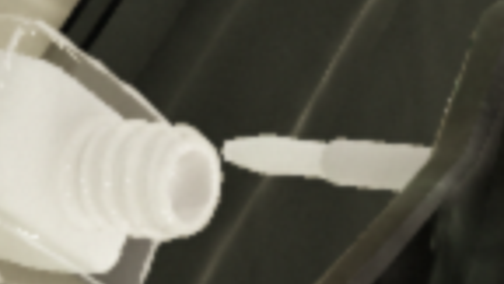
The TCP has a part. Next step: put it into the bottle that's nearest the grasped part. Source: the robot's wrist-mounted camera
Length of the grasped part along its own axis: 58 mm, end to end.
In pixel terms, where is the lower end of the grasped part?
[229, 150]
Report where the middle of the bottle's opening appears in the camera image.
[192, 185]
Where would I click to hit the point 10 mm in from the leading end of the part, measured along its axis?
[317, 159]
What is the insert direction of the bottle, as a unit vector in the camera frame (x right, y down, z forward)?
[-0.93, -0.11, 0.35]
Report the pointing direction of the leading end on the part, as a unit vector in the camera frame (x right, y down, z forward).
[-0.93, -0.09, 0.35]
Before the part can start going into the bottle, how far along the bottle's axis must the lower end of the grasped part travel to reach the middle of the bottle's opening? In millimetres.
5 mm
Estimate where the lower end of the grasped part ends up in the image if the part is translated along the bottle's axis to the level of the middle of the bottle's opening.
[185, 145]
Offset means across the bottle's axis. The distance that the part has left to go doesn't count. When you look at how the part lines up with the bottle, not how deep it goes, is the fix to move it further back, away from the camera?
Yes
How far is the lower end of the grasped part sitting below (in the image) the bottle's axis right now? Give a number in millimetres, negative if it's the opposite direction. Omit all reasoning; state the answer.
-4
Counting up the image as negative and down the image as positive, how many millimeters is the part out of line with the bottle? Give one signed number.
-4 mm
